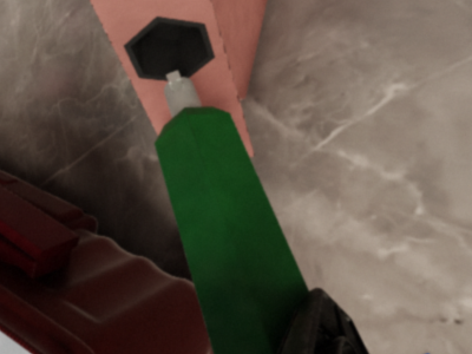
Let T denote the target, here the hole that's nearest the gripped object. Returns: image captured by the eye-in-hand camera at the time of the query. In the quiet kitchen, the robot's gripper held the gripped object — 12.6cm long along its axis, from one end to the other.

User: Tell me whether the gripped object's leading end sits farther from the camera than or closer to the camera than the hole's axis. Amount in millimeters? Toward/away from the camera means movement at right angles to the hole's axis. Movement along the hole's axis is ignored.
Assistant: Farther, 9 mm

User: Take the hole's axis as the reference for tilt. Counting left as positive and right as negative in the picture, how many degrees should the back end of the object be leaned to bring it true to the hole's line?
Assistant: 9°

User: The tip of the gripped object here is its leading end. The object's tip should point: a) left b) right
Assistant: b

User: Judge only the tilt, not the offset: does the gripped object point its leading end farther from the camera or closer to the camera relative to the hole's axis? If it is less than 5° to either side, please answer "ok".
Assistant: ok

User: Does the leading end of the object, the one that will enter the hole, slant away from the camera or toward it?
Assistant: toward

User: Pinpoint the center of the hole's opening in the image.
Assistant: [170, 51]

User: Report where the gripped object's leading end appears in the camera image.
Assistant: [178, 87]

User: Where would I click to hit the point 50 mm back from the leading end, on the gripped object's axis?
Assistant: [218, 198]

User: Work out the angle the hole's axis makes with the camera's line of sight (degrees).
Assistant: 42°

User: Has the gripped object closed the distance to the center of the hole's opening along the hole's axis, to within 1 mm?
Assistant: No

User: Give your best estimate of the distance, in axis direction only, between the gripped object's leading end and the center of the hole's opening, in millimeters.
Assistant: 12 mm

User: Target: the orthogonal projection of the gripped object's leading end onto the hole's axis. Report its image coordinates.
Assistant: [173, 71]

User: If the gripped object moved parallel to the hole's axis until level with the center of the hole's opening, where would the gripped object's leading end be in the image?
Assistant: [175, 67]

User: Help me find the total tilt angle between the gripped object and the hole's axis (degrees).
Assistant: 9°
